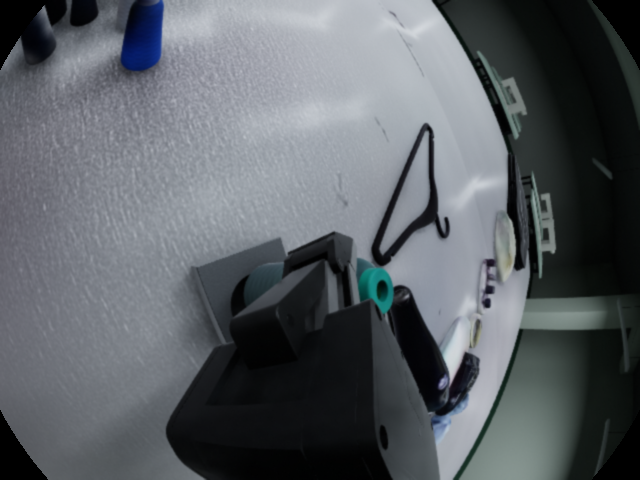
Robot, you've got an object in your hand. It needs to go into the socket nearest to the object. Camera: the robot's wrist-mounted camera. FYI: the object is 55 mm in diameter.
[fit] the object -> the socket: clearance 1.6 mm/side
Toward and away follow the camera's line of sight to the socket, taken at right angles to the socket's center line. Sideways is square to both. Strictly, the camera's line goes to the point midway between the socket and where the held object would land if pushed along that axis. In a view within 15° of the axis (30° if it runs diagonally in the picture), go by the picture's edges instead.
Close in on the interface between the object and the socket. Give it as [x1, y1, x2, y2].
[160, 110, 440, 390]
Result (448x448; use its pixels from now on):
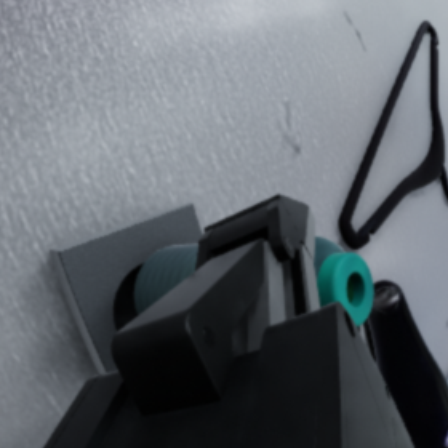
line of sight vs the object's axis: 33°

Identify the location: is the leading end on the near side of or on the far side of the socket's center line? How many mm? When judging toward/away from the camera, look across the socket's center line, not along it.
1.5 mm to the far side

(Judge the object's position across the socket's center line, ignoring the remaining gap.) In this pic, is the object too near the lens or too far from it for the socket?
Too far
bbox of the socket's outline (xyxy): [113, 259, 207, 360]
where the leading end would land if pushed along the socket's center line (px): (169, 294)
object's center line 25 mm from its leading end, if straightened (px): (198, 301)

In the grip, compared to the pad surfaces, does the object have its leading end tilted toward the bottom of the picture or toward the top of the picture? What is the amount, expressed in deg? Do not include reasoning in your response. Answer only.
1° up
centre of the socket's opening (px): (162, 310)

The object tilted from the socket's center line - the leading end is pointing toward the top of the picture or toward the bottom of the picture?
down
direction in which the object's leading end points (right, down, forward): [-0.69, 0.18, 0.70]
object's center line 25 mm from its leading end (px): (204, 295)
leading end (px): (177, 295)

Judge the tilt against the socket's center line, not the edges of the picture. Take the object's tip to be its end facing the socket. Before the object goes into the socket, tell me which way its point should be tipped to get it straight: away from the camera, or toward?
Away
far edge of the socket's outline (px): (205, 322)
